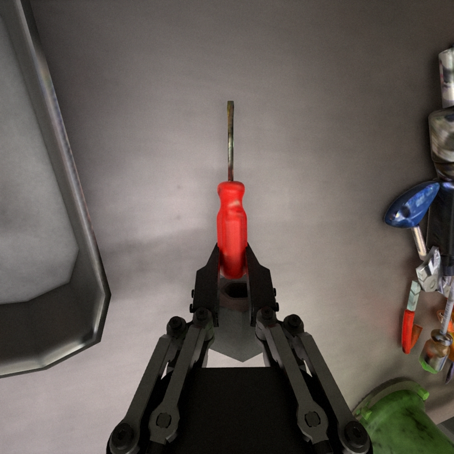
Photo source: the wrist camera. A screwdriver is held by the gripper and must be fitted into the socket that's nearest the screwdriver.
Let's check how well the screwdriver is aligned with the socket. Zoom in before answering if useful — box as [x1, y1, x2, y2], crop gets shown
[140, 140, 320, 320]
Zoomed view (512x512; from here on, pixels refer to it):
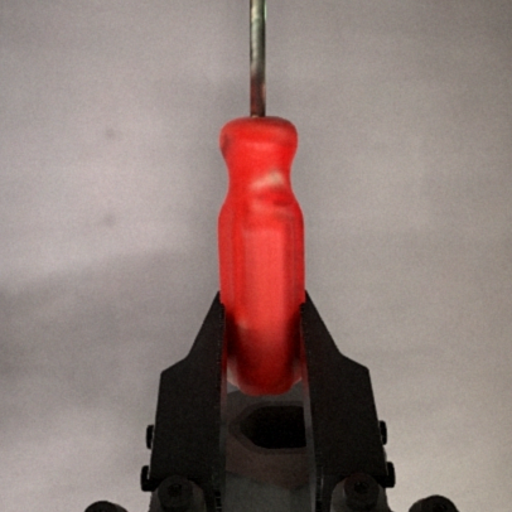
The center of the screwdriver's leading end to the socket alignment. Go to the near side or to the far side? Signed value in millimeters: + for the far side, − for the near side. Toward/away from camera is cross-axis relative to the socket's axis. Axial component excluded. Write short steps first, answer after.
Leading end at (265, 385), socket at (282, 425)
Gap along the axis ≈ 8.5 mm
Pushed straight in, it lands at (265, 415)
Its miss has a component of 11.0 px to the far side
Scale that way ≈ 1.97 px/mm
Offset = 11.0 / 1.97 = 5.6 mm
So: -5.6
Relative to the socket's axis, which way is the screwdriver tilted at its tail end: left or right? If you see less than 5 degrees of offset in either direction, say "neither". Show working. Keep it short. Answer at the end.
Leading end at (265, 385)
50 mm back along its center line: (260, 194)
If it were straight, that would be at (259, 195)
The difference has a component of 0.7 px right
At about 4.19 px/mm, that's 0.7 / 4.19 = 0.2 mm
Its tail end leans asin(0.2 / 50) = 0° that way
So: neither
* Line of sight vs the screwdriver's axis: 63 degrees
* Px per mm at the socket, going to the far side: 2.0
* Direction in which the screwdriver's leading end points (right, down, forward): [0.03, 0.96, 0.27]
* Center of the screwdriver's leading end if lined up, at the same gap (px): (281, 395)
